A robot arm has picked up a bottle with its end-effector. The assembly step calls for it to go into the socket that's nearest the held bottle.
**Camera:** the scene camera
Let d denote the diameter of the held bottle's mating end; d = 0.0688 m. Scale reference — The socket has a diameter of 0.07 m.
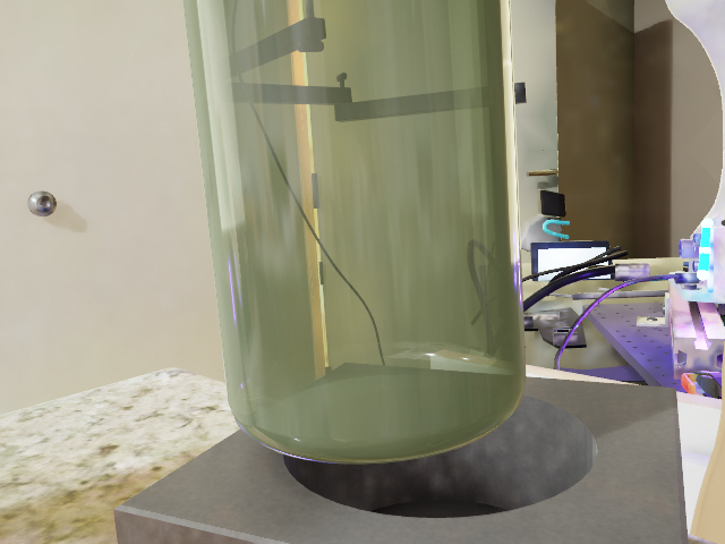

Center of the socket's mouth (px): (435, 435)
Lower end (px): (378, 410)
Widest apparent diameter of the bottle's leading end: 264 px
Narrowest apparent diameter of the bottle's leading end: 99 px
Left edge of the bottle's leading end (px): (250, 417)
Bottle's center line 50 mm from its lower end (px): (361, 199)
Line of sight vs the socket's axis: 67°
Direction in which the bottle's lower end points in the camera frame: [0.08, 0.99, 0.14]
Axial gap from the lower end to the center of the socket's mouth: 5.1 mm
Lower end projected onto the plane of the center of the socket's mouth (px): (379, 430)
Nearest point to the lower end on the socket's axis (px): (434, 414)

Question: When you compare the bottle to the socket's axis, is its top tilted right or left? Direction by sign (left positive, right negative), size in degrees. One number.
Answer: 1

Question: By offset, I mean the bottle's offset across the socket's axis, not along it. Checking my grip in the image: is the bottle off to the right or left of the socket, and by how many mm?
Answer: Left, 12.9 mm

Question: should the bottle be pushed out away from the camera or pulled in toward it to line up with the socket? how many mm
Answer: pulled in toward the camera, 4.5 mm

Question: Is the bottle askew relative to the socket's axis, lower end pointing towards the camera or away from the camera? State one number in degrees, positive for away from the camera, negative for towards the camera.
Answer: 0
